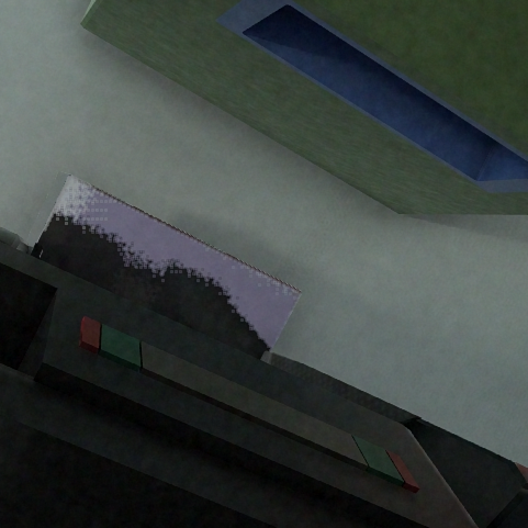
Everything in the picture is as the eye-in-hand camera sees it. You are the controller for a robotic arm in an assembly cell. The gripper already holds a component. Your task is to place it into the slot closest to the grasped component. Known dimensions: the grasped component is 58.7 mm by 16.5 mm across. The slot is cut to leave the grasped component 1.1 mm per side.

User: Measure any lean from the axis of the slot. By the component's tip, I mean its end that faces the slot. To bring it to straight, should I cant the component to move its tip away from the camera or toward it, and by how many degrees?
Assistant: Tip away from the camera, 5.4°
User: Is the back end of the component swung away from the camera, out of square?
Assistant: Yes
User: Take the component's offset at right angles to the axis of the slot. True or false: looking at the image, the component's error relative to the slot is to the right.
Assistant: False
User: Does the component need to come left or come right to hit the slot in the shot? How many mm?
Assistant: Right, 27.3 mm
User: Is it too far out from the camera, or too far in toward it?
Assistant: Too far out from the camera, 18.7 mm.
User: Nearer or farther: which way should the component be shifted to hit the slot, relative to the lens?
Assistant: Nearer
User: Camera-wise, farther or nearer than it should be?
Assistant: Farther
